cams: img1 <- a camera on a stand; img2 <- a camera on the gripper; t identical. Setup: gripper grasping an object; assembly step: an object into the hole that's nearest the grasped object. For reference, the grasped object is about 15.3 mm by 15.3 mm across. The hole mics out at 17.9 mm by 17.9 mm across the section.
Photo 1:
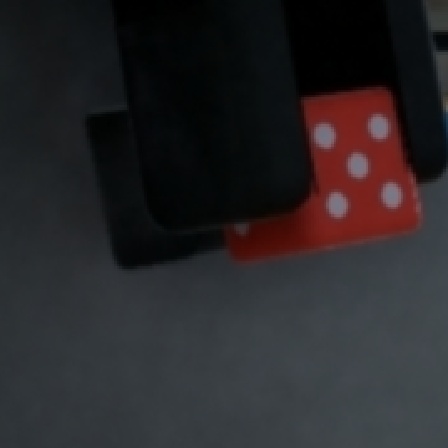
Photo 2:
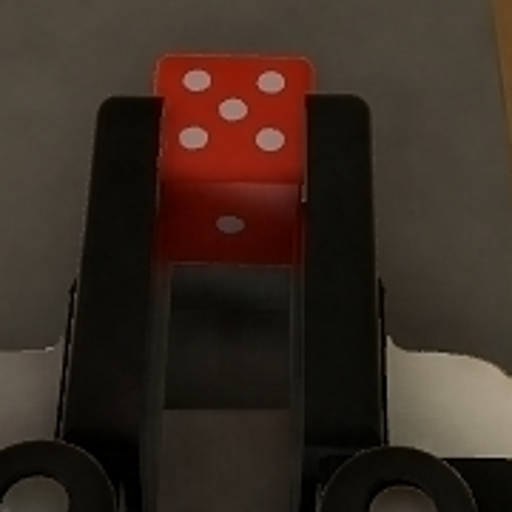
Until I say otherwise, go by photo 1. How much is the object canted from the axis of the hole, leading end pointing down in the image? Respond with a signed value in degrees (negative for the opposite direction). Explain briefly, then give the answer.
Leading end at (271, 184)
10 mm back along its center line: (327, 172)
If it were straight, that would be at (329, 170)
The difference has a component of 1.2 px down in the image
At about 9.79 px/mm, that's 1.2 / 9.79 = 0.1 mm
Its tail end leans asin(0.1 / 10) = 1° that way, so its leading end points up in the image
Answer: -1
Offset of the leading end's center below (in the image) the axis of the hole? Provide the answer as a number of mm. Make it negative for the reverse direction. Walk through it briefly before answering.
Leading end at (271, 184), hole at (166, 179)
Gap along the axis ≈ 18.8 mm
Pushed straight in, it lands at (170, 207)
Its miss has a component of 29.2 px down in the image
Scale that way ≈ 9.08 px/mm
Offset = 29.2 / 9.08 = 3.2 mm
Answer: +3.2
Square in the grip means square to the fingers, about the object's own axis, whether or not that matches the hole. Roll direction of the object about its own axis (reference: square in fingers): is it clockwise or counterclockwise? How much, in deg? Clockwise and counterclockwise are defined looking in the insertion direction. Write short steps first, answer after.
Across its leading end, its midline runs from (258, 113) to (284, 255)
Square in the fingers, that would run from (258, 113) to (285, 255)
So it's rolled about 0°
Answer: 0°
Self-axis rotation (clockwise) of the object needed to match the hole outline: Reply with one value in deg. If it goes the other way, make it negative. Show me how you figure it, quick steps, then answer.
Across its leading end, its midline runs from (258, 113) to (284, 255)
Matched to the hole, that would run from (257, 113) to (285, 255)
So it's rolled about 1° clockwise
Answer: -1
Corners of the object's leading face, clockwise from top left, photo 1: (198, 121), (315, 104), (341, 244), (225, 266)
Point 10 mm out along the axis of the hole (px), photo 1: (218, 165)
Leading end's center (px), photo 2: (232, 207)
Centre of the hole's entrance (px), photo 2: (234, 334)
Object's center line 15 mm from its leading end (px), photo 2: (233, 111)
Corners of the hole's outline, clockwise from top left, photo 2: (155, 265), (315, 264), (319, 408), (147, 409)
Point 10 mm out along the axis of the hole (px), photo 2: (232, 283)
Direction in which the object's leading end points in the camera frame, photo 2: [-0.01, 0.67, 0.74]
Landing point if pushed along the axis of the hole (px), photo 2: (237, 309)
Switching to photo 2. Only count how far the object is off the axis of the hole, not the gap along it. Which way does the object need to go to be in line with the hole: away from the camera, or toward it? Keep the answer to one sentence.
It needs to go toward the camera.
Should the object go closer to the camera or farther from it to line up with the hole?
Closer
